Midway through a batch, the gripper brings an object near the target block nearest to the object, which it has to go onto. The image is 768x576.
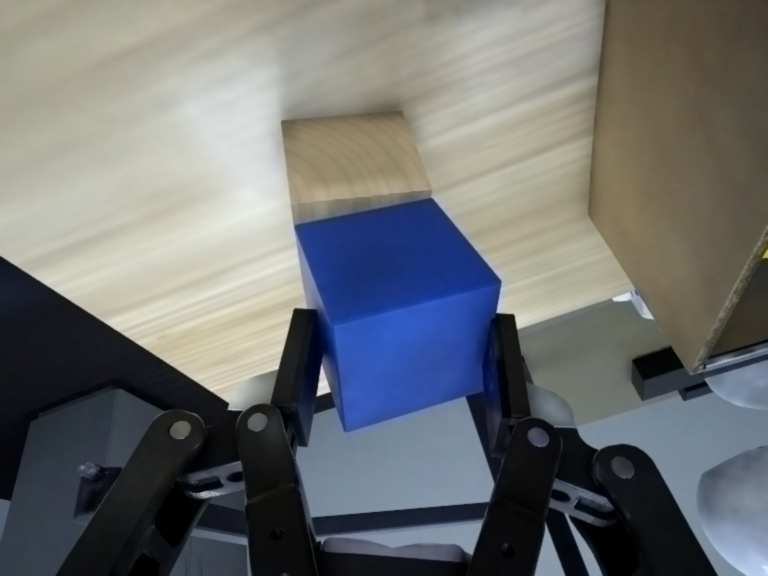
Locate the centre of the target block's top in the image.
(363, 245)

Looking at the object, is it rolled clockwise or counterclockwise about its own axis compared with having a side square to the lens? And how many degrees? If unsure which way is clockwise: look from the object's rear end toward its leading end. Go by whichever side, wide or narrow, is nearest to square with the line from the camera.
Clockwise, 19°

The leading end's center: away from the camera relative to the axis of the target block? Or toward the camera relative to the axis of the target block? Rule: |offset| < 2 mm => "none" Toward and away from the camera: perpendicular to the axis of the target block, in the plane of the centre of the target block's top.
none

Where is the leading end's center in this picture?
(368, 267)

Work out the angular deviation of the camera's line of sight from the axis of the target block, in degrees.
48°

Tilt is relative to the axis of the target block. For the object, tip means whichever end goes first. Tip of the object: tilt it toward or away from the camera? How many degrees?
Toward, 10°

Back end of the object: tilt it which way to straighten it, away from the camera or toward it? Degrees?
Away from the camera, 10°

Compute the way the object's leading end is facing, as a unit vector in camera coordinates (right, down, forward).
[-0.33, -0.61, 0.72]

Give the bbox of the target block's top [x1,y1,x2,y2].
[289, 188, 433, 294]

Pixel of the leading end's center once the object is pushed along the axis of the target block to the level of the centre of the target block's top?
(363, 246)

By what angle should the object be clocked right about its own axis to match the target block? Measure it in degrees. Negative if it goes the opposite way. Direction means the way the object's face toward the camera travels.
0

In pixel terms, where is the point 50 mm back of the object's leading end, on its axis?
(417, 360)
